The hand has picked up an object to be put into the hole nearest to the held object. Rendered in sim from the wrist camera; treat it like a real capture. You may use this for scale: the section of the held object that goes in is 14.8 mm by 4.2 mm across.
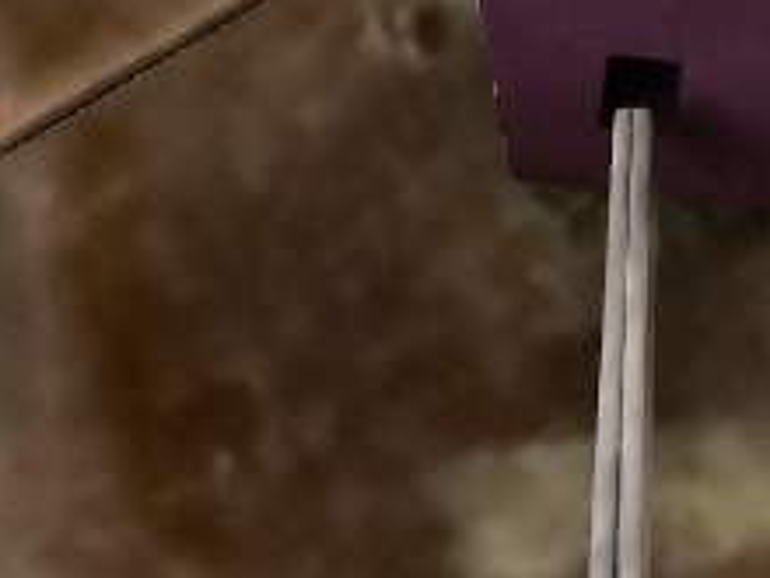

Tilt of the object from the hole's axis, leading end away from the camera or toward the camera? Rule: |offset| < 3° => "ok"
ok
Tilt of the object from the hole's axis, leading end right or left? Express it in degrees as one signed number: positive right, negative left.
-4
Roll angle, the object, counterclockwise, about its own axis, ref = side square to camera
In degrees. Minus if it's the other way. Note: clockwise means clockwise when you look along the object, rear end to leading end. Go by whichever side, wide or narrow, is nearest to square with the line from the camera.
5
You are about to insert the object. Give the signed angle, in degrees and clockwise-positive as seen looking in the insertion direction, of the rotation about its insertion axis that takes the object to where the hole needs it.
+9°
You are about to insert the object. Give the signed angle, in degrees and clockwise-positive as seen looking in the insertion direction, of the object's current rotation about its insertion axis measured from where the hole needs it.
-9°
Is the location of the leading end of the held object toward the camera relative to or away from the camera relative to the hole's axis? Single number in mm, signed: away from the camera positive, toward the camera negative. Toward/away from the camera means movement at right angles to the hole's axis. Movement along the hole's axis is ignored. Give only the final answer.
2.5
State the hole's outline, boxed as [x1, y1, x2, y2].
[598, 53, 697, 138]
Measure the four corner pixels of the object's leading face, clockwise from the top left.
(614, 105), (651, 105), (658, 157), (626, 157)
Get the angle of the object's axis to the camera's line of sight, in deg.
67
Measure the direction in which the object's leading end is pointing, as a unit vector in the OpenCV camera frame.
[0.05, -0.96, 0.27]
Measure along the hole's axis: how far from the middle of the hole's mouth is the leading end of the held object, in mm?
3.0 mm
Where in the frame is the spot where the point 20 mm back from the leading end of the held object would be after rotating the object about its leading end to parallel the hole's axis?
(617, 304)
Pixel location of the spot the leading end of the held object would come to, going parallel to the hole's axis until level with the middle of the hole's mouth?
(640, 108)
